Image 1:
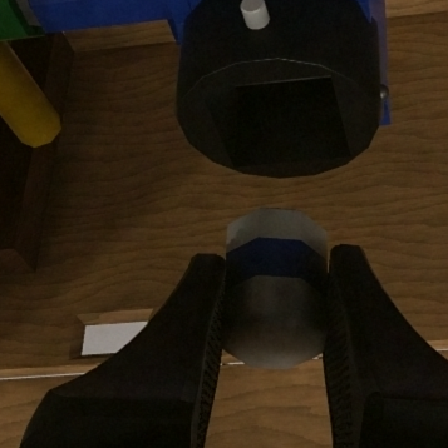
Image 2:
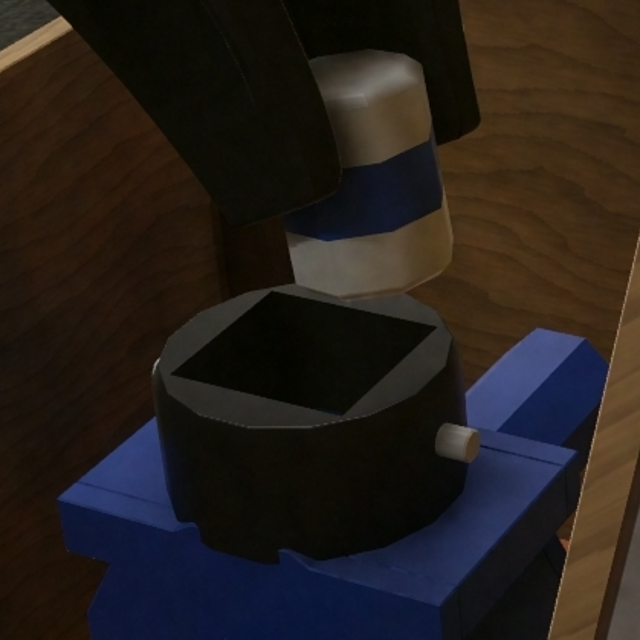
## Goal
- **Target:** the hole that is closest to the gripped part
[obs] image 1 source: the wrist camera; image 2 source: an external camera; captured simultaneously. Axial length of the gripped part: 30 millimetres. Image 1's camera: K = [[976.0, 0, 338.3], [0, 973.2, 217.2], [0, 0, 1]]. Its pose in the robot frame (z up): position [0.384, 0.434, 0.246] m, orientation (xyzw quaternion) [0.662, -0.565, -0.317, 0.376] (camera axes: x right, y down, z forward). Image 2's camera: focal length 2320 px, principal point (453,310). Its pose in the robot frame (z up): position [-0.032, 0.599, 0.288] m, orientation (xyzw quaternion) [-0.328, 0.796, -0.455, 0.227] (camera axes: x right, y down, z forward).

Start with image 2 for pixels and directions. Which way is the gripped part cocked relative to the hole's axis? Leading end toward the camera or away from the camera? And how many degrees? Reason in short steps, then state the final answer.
Leading end at (378,273)
30 mm back along its center line: (338,72)
If it were straight, that would be at (360,77)
The difference has a component of 9.6 px away from the camera
At about 2.88 px/mm, that's 9.6 / 2.88 = 3.3 mm
Its tail end leans asin(3.3 / 30) = 6° that way, so its leading end points toward the camera
So: Toward, 6°
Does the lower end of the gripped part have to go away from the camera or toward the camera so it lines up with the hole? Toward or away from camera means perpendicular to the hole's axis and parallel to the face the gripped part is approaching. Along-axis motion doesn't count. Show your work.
Image 2: leading end at (378,273), hole at (305,350)
Image 1: leading end at (275,233), hole at (278,124)
Let g be the gap along the axis, d the offset away from image 2's camera, and s the offset to the right in image 2
s ≈ 11.6 mm
In image 2 it looks 9.7 mm out along the axis: 0.87 g + 0.49 d - 0.01 s = 9.7
In image 1 it looks 24.7 mm out along the axis: 0.8 g - 0.43 d + 0.41 s = 24.7
Solving: g = 18.3 mm, d = -12.4 mm
So: Away
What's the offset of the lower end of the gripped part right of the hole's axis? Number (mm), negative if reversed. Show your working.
Leading end at (378,273), hole at (305,350)
Gap along the axis ≈ 18.3 mm
Pushed straight in, it lands at (388,384)
Its miss has a component of 79.1 px right
Scale that way ≈ 6.79 px/mm
Offset = 79.1 / 6.79 = 11.6 mm
So: 11.6
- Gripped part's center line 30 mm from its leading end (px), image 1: (273,346)
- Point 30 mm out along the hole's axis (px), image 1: (275,241)
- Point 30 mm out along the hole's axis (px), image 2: (285,169)
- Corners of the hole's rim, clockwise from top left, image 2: (168,374), (271,290), (439,326), (342,417)
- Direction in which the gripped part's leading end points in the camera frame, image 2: [0.17, 0.91, 0.38]
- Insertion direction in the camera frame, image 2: [0.06, 0.87, 0.48]
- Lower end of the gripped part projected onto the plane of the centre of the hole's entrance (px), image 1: (278,167)
